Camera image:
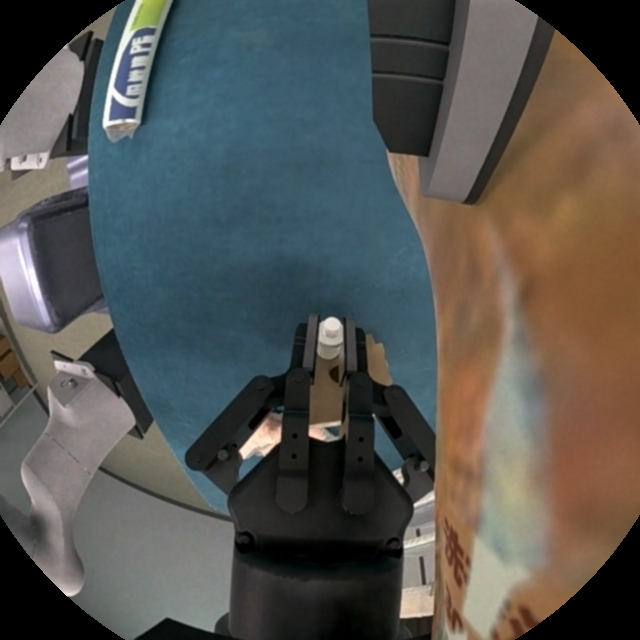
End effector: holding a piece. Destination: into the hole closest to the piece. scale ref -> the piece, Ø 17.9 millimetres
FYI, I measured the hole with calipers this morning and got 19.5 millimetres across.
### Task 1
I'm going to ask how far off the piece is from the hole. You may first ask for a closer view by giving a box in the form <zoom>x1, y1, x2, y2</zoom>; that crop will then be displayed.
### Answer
<zoom>250, 300, 360, 410</zoom>
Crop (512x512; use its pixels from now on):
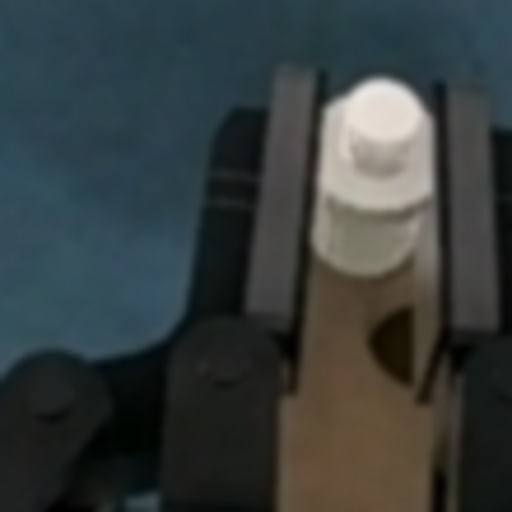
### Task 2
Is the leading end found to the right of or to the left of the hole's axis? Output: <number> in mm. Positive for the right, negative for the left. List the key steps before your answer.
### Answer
Leading end at (362, 231), hole at (430, 328)
Gap along the axis ≈ 16.8 mm
Pushed straight in, it lands at (361, 274)
Its miss has a component of 74.9 px to the left
Scale that way ≈ 6.7 px/mm
Offset = 74.9 / 6.7 = 11.2 mm
Answer: -11.2
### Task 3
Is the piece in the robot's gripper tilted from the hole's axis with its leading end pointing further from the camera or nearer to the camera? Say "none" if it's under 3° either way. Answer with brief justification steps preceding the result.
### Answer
If it were straight, the piece would be seen about 23° from end-on
It's seen about 31° from end-on
Its tail end leans 31 - 23 = 8° further from the camera, so its leading end points nearer to the camera
Answer: nearer
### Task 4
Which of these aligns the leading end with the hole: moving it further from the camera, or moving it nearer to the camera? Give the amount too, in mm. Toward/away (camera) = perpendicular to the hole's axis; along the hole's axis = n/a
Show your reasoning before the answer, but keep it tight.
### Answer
Leading end at (362, 231), hole at (430, 328)
Gap along the axis ≈ 16.8 mm
Pushed straight in, it lands at (361, 274)
Its miss has a component of 45.9 px further from the camera
Scale that way ≈ 6.29 px/mm
Offset = 45.9 / 6.29 = 7.3 mm
Answer: nearer, 7.3 mm
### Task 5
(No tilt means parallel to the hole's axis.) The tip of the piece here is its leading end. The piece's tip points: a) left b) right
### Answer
a
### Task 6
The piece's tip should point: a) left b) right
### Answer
b
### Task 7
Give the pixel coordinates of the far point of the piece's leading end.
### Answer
(367, 186)
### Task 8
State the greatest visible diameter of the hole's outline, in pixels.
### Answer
132 px
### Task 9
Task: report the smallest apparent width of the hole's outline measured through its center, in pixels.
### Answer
124 px
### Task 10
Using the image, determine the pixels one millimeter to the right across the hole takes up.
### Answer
6.8
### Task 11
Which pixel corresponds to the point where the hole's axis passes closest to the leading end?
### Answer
(438, 288)
